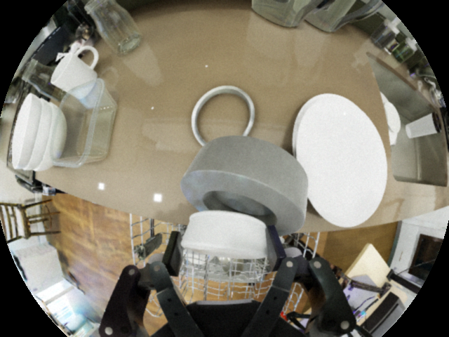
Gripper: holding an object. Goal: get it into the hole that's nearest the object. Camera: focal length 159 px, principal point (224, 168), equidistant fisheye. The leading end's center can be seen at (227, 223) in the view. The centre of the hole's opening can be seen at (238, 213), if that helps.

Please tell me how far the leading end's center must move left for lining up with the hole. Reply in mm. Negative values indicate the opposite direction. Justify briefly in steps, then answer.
Leading end at (227, 223), hole at (238, 213)
Gap along the axis ≈ 13.0 mm
Pushed straight in, it lands at (232, 211)
Its miss has a component of 6.1 px left
Scale that way ≈ 1.07 px/mm
Offset = 6.1 / 1.07 = 5.7 mm
Answer: -5.7

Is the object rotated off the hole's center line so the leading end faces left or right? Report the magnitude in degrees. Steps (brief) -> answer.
Leading end at (227, 223)
20 mm back along its center line: (224, 244)
If it were straight, that would be at (219, 243)
The difference has a component of 5.3 px right
At about 1.17 px/mm, that's 5.3 / 1.17 = 4.5 mm
Its back end leans asin(4.5 / 20) = 13° that way, so its leading end points left
Answer: left, 13°

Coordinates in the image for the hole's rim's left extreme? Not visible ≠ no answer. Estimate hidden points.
(202, 199)

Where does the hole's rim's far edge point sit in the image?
(233, 223)

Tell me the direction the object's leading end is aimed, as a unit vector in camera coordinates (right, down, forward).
[0.13, -0.79, 0.59]
